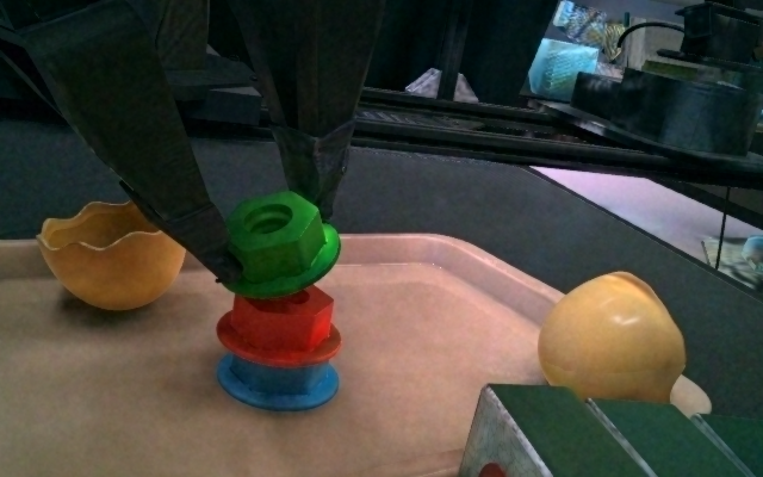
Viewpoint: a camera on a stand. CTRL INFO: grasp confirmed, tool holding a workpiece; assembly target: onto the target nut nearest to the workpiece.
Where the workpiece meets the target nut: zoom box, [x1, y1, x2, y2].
[150, 170, 340, 360]
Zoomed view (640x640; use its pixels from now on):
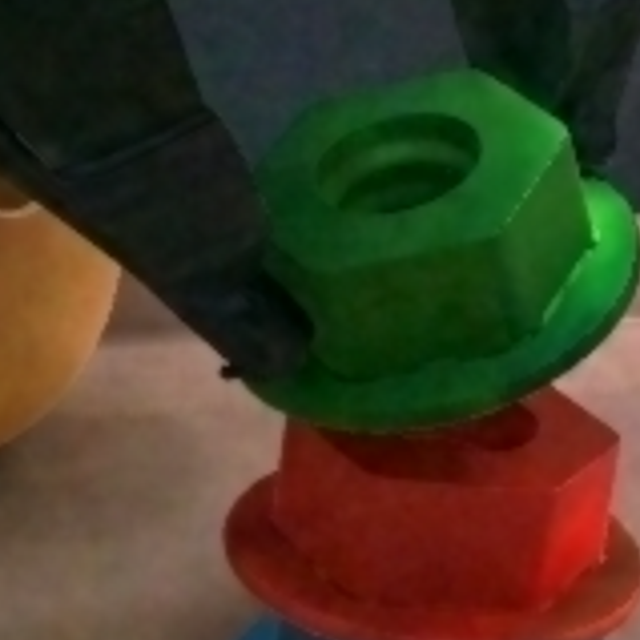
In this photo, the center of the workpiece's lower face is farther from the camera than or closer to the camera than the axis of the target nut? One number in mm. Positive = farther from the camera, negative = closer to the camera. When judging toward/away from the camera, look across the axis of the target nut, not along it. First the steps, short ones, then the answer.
Bottom at (435, 293), target nut at (457, 415)
Gap along the axis ≈ 8.4 mm
Pushed straight on, it lands at (421, 388)
Its miss has a component of 21.7 px farther from the camera
Scale that way ≈ 4.96 px/mm
Offset = 21.7 / 4.96 = 4.4 mm
Answer: 4.4
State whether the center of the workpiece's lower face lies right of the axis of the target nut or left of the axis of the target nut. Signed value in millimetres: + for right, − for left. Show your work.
Bottom at (435, 293), target nut at (457, 415)
Gap along the axis ≈ 8.4 mm
Pushed straight on, it lands at (421, 388)
Its miss has a component of 39.3 px left
Scale that way ≈ 12.47 px/mm
Offset = 39.3 / 12.47 = 3.2 mm
Answer: -3.2
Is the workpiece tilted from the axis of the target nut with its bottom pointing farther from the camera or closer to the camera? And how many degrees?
farther, 18°
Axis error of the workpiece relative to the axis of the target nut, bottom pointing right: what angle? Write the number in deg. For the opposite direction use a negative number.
19
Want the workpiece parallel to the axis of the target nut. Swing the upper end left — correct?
no
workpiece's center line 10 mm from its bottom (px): (406, 194)
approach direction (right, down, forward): [-0.18, 0.93, 0.31]
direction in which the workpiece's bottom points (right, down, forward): [0.14, 0.79, 0.60]
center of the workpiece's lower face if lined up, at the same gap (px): (472, 318)
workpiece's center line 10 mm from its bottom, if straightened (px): (452, 176)
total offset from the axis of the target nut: 5.4 mm
